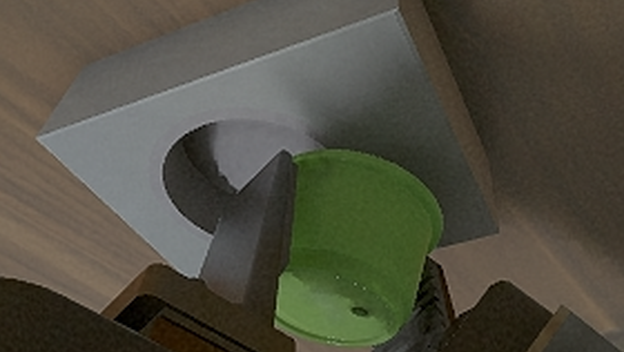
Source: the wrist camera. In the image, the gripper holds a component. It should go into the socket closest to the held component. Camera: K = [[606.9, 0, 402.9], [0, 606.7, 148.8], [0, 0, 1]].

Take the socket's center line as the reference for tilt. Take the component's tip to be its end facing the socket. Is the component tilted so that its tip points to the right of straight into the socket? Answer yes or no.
yes
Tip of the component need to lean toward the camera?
No
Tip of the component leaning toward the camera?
Yes
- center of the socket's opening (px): (257, 190)
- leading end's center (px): (354, 210)
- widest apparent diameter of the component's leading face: 181 px
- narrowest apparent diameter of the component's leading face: 108 px
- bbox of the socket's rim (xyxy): [162, 119, 349, 247]
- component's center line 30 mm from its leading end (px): (326, 306)
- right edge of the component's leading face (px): (440, 234)
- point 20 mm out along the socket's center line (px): (244, 244)
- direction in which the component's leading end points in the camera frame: [0.17, -0.71, 0.68]
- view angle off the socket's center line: 48°
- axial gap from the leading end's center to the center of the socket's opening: 8 mm
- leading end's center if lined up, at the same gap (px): (252, 210)
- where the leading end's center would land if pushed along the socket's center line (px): (355, 190)
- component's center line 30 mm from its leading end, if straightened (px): (347, 303)
